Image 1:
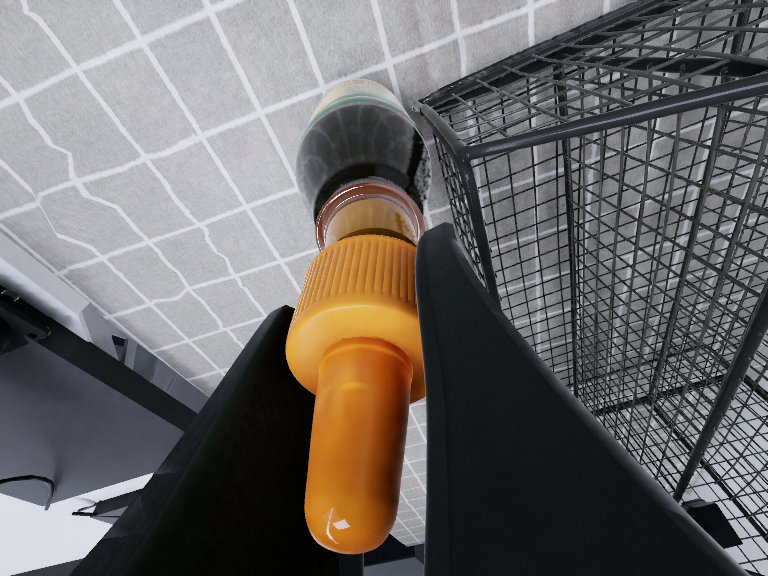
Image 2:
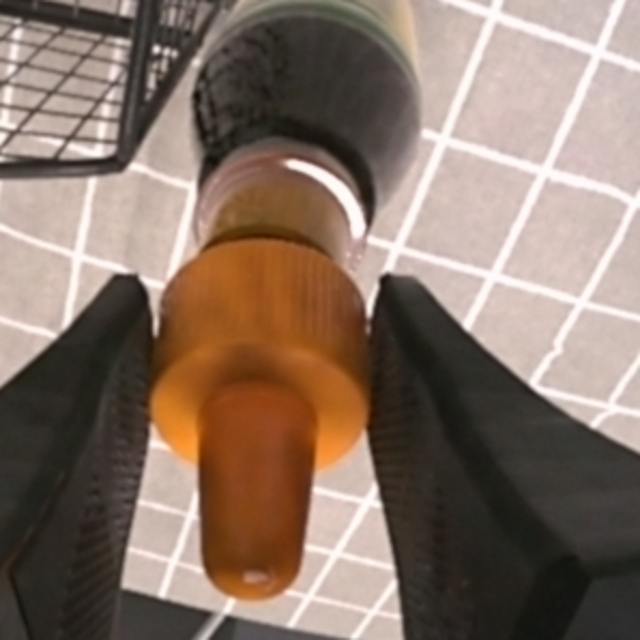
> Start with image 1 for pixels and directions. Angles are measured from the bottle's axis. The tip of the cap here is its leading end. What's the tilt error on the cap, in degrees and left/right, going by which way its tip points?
7° right
